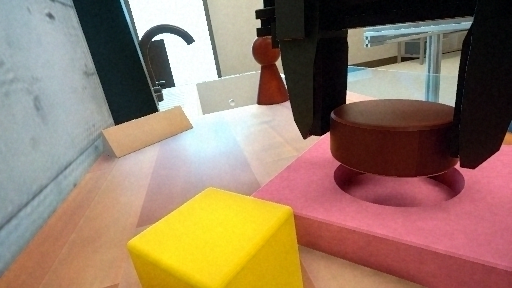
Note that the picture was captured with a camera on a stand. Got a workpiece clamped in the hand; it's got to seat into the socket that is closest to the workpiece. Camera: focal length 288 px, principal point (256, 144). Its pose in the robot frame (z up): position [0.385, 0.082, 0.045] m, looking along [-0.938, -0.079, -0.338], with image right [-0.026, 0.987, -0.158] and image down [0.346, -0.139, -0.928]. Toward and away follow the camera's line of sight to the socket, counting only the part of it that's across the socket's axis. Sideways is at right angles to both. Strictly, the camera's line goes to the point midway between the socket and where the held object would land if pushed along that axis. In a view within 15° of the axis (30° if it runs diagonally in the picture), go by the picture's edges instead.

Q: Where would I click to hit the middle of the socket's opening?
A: (393, 174)
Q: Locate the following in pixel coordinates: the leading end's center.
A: (389, 154)
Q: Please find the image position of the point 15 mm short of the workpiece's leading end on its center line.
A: (392, 114)
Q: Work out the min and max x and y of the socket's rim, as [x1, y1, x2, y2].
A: [333, 151, 465, 207]
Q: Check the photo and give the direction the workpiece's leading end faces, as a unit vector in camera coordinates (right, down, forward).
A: [0.09, 0.94, 0.33]
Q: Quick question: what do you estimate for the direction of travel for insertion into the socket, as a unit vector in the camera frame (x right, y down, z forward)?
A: [0.16, 0.93, 0.34]
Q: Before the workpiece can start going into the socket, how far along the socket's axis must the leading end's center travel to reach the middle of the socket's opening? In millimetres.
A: 8.8 mm
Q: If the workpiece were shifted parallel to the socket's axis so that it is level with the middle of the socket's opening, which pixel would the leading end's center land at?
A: (389, 175)
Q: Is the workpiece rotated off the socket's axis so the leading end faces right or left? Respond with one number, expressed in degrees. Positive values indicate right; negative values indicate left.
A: -4
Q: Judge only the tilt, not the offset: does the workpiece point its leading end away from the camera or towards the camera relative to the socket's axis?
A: Towards
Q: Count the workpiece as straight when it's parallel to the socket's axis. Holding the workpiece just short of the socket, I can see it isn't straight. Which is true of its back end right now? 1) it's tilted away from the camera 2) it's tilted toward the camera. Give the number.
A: 1
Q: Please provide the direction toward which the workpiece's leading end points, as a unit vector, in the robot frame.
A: [0.01, -0.07, -1.00]
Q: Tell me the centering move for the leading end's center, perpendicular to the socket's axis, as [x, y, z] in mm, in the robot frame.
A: [-0.5, 1.7, 0.0]
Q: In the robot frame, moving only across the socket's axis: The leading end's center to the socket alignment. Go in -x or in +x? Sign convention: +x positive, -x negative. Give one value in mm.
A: -0.5
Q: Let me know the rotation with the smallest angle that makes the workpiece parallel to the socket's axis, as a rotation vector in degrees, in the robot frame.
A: [4, 1, 0]
